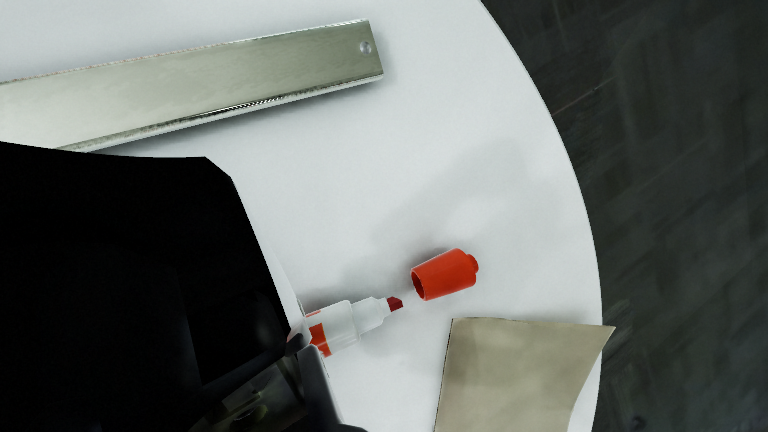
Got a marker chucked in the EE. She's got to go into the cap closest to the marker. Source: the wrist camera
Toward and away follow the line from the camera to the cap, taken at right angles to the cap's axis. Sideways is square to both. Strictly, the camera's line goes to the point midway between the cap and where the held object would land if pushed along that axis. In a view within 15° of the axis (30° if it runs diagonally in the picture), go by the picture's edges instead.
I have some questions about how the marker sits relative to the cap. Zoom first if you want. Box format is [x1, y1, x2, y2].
[310, 220, 460, 370]
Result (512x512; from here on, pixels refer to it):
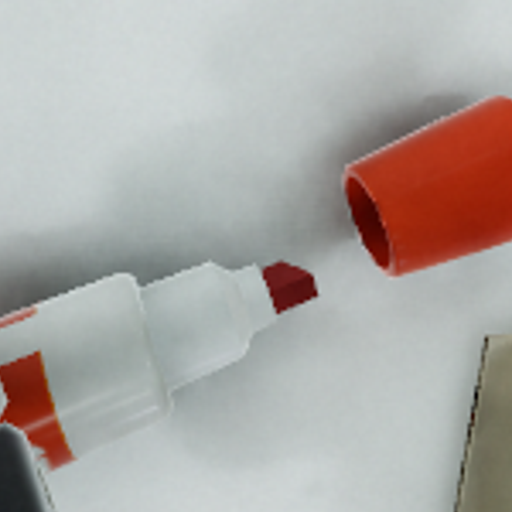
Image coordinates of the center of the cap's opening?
(367, 221)
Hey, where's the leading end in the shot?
(311, 278)
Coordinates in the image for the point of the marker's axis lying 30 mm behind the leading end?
(66, 380)
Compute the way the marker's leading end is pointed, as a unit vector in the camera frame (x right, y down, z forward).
[0.93, -0.30, 0.23]
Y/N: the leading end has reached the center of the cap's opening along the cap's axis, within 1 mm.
No
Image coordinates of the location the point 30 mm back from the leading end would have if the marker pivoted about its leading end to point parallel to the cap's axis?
(65, 381)
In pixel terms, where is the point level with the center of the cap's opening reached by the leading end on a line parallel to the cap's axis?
(384, 248)
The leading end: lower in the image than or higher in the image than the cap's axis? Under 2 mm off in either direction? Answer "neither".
Lower
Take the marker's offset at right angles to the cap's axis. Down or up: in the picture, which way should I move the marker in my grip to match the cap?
up
